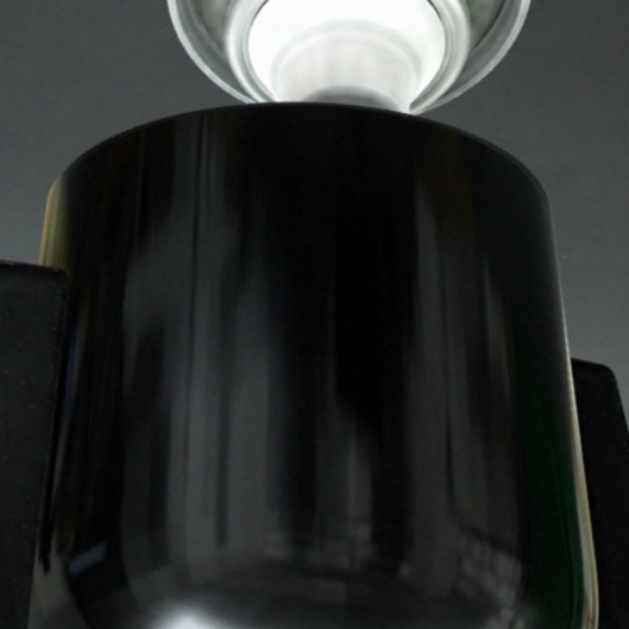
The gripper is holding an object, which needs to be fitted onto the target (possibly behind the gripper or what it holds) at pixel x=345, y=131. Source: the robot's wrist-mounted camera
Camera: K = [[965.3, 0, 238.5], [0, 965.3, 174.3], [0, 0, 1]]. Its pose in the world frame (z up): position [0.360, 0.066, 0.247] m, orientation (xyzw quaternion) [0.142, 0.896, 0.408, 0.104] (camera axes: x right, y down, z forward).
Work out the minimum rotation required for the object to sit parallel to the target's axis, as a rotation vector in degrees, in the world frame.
[12, -2, 0]
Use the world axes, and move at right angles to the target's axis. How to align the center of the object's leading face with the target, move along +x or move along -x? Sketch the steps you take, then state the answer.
Move right ≈ 5.5 mm, along [-0.96, 0.29, 0.00]
Move farther from the camera ≈ 3.6 mm, along [0.29, 0.96, 0.00]
x: 5.5 × -0.96 + 3.6 × 0.29 = -4.2 mm
Answer: -x
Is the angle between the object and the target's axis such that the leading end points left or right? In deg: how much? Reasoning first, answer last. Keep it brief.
Leading end at (295, 234)
30 mm back along its center line: (291, 528)
If it were straight, that would be at (283, 509)
The difference has a component of 7.0 px right
At about 11.13 px/mm, that's 7.0 / 11.13 = 0.6 mm
Its tail end leans asin(0.6 / 30) = 1° that way, so its leading end points left
Answer: 1° left
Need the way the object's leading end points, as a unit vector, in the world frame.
[-0.04, -0.20, -0.98]
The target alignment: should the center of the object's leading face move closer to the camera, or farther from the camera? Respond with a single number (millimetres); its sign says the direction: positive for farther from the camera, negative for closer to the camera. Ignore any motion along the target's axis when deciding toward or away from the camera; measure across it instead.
3.6
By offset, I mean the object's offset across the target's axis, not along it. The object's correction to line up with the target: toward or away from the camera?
Away
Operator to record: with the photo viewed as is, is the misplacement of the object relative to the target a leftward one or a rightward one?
Leftward
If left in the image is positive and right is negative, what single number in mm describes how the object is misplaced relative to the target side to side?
+5.5 mm
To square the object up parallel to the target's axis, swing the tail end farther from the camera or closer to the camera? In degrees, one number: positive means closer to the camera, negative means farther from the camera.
12
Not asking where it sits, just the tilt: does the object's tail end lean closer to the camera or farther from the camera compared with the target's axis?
Farther
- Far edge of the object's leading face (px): (297, 320)
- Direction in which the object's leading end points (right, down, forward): [0.04, -0.88, 0.48]
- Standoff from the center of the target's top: 18.8 mm
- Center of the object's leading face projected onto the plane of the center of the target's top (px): (300, 109)
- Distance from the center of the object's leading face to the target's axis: 6.6 mm
